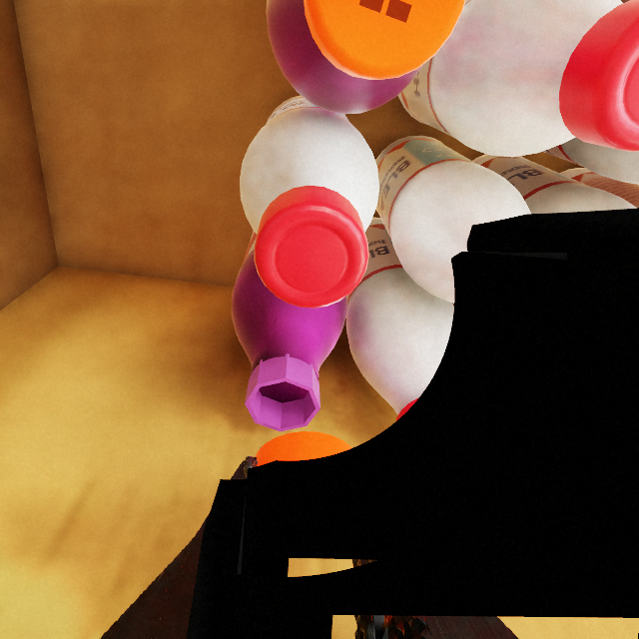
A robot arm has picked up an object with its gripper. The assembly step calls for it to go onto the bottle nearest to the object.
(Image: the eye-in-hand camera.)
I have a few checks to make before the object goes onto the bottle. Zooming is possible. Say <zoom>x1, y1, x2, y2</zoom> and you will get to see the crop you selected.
<zoom>180, 290, 410, 520</zoom>
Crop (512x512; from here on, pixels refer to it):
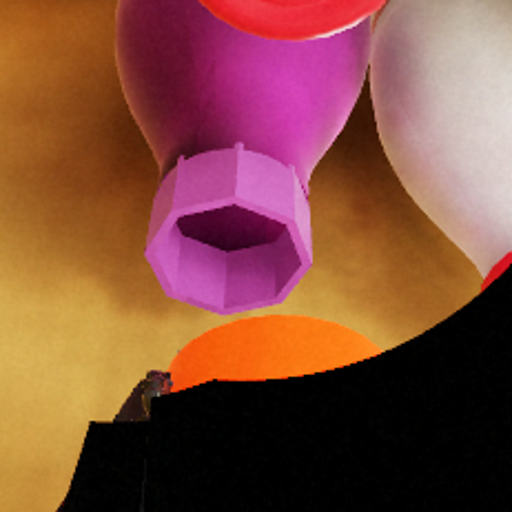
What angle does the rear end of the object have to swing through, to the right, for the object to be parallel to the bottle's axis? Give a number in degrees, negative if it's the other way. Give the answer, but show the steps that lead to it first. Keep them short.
Leading end at (280, 393)
10 mm back along its center line: (280, 466)
If it were straight, that would be at (280, 465)
The difference has a component of 0.6 px to the left
At about 8.38 px/mm, that's 0.6 / 8.38 = 0.1 mm
Its rear end leans asin(0.1 / 10) = 1° that way, so its leading end points to the right
=> +1
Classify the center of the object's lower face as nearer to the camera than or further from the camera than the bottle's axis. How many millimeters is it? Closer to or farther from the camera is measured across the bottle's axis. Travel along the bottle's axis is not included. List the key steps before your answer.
Leading end at (280, 393), bottle at (228, 259)
Gap along the axis ≈ 22.2 mm
Pushed straight on, it lands at (280, 265)
Its miss has a component of 5.8 px further from the camera
Scale that way ≈ 4.76 px/mm
Offset = 5.8 / 4.76 = 1.2 mm
=> Further, 1.2 mm
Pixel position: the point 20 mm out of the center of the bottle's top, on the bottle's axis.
(221, 372)
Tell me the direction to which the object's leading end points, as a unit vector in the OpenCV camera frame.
[-0.02, -0.56, 0.83]
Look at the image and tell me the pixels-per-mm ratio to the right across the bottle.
6.7
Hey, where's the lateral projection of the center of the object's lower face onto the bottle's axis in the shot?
(220, 386)
